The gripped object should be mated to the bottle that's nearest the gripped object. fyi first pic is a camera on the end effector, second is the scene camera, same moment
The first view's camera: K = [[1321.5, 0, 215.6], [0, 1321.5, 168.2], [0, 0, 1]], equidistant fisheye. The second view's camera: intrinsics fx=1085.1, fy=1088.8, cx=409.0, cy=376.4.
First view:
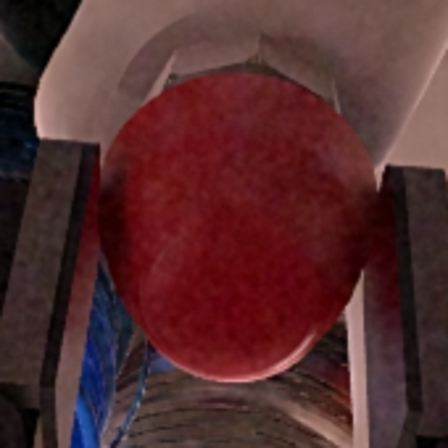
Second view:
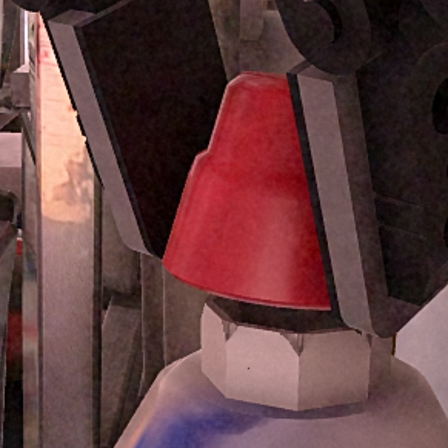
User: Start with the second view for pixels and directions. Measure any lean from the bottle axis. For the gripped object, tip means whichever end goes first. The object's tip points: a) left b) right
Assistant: a
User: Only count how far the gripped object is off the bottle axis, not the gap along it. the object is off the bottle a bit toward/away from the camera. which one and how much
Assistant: toward, 3.1 mm
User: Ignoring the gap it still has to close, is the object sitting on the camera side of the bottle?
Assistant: Yes
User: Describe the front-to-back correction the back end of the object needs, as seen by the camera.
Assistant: Leaning toward the camera
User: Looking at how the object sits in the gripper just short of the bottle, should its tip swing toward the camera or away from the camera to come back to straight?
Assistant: Its tip should swing 4.3° away from the camera.
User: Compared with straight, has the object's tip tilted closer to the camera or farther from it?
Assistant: Closer to the camera.
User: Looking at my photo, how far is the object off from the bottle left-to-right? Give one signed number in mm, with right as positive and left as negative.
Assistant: -2.2 mm
